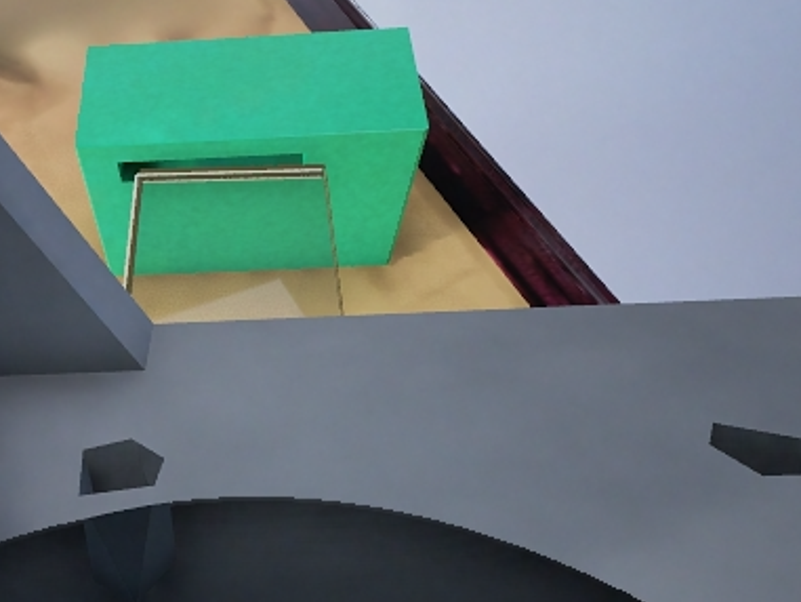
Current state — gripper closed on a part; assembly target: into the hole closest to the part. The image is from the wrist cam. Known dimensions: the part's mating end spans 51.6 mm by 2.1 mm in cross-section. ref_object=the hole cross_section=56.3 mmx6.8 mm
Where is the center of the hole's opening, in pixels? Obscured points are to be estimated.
(211, 168)
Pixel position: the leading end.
(230, 168)
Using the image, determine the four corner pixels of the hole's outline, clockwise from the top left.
(117, 162), (306, 153), (304, 173), (121, 182)
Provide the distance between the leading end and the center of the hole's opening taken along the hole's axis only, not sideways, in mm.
17 mm
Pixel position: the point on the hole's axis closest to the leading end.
(211, 209)
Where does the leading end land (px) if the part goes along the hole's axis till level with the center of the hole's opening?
(230, 126)
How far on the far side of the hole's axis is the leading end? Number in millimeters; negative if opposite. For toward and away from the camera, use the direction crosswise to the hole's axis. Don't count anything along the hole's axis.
-13
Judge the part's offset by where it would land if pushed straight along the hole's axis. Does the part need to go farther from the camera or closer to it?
Farther from the camera, by 13 mm.
